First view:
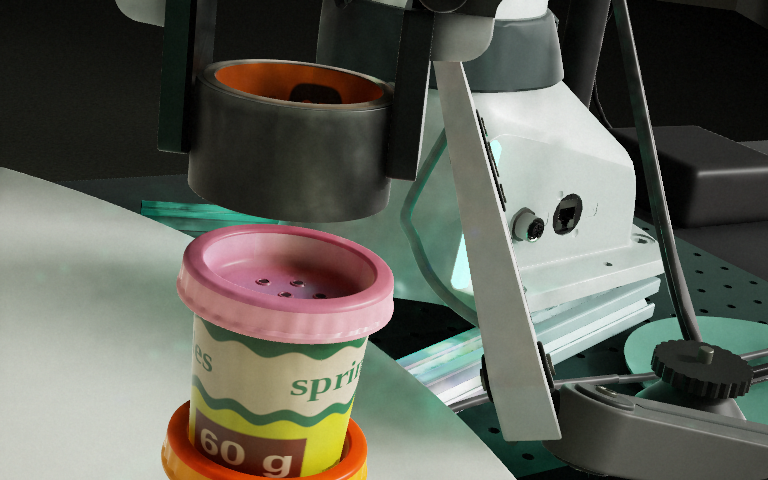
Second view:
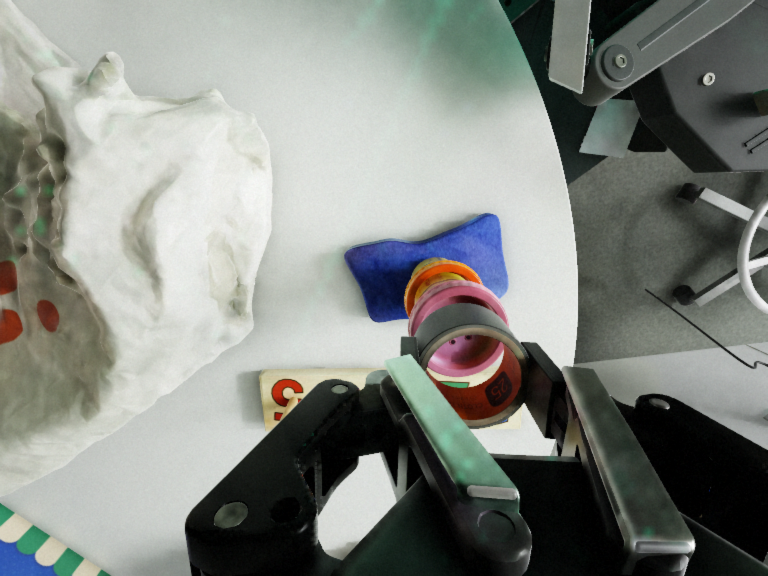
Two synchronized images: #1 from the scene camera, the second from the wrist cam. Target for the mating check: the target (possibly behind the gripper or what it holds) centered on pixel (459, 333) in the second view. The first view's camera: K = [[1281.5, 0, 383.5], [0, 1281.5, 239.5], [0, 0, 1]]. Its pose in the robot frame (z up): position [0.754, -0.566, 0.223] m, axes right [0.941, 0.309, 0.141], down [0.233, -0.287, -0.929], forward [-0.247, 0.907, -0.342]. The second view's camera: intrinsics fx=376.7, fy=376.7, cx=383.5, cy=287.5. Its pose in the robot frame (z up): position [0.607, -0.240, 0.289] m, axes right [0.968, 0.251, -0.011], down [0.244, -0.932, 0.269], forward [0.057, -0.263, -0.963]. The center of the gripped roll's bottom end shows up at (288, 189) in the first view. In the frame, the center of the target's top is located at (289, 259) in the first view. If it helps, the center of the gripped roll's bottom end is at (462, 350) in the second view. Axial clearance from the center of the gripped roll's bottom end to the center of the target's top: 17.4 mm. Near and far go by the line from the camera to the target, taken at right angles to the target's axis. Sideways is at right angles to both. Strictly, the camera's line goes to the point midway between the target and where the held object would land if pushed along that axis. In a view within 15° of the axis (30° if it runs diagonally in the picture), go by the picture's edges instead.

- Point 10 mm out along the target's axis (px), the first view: (294, 220)
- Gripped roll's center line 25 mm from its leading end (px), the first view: (299, 83)
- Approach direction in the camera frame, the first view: [-0.14, 0.93, 0.34]
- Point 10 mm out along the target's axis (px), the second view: (463, 341)
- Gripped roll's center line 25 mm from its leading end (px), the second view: (472, 377)
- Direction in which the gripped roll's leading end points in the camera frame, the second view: [0.03, -0.26, 0.96]
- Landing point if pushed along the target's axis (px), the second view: (455, 335)
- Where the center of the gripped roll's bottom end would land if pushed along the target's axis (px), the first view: (280, 260)
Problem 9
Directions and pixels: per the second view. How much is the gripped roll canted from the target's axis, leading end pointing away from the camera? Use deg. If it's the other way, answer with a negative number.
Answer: 1
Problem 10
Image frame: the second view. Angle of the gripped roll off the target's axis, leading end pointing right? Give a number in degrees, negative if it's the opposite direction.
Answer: 1
